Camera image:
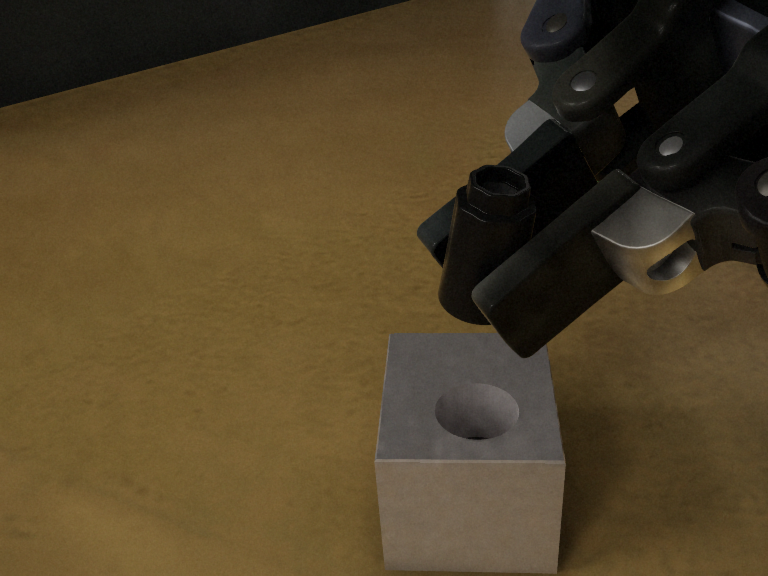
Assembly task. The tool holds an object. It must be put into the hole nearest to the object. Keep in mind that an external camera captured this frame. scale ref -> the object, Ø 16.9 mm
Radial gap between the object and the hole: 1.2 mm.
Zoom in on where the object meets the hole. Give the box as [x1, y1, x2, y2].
[298, 106, 768, 576]
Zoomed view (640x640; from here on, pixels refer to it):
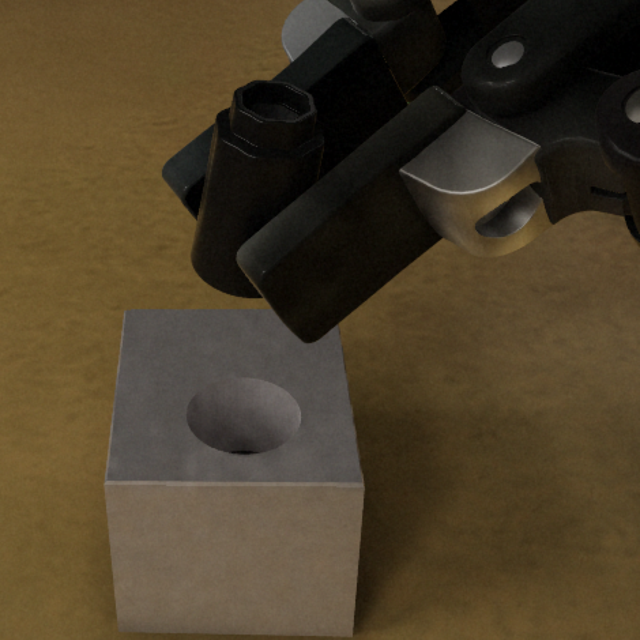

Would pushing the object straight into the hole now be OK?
No. Tilt the object's top 8° left and 6° farther from the camera, pivoting on its lower end. Then guide it straight in.
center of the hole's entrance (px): (243, 414)
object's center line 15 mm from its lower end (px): (259, 183)
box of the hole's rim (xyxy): [186, 377, 300, 454]
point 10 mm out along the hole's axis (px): (243, 368)
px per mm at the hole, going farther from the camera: 4.0
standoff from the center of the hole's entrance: 31.2 mm
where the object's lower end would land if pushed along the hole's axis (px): (245, 415)
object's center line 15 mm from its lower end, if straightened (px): (245, 177)
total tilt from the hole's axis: 10°
